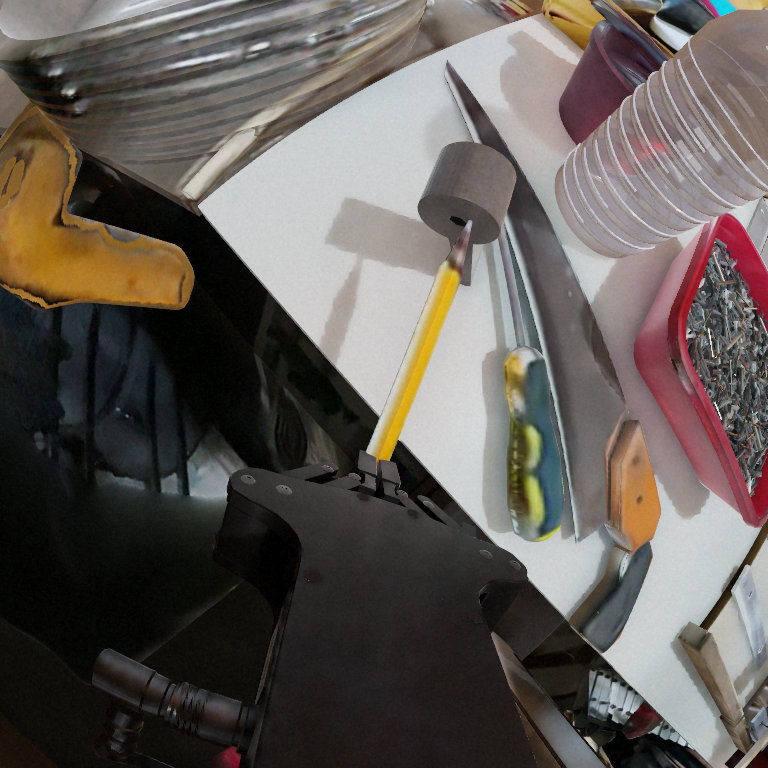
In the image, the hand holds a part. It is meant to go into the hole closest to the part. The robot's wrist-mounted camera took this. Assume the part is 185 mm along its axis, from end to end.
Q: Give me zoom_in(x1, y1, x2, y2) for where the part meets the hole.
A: zoom_in(420, 180, 520, 280)
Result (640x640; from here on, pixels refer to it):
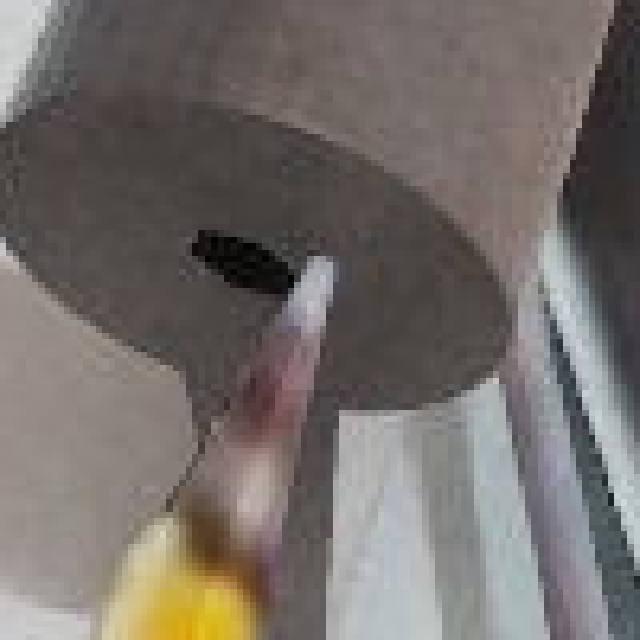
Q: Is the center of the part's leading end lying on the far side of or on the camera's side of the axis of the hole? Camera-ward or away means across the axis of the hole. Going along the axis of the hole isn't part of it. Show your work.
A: Leading end at (323, 261), hole at (245, 265)
Gap along the axis ≈ 0.8 mm
Pushed straight in, it lands at (326, 252)
Its miss has a component of 39.6 px towards the camera
Scale that way ≈ 7.13 px/mm
Offset = 39.6 / 7.13 = 5.6 mm
=> camera's side
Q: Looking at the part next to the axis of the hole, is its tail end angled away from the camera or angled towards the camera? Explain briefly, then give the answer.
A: If it were straight, the part would be seen about 59° from end-on
It's seen about 65° from end-on
Its tail end leans 65 - 59 = 6° away from the camera, so its leading end points towards the camera
=> away
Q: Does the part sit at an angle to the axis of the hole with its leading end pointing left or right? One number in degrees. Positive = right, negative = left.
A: 2
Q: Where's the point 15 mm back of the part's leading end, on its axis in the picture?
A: (251, 448)
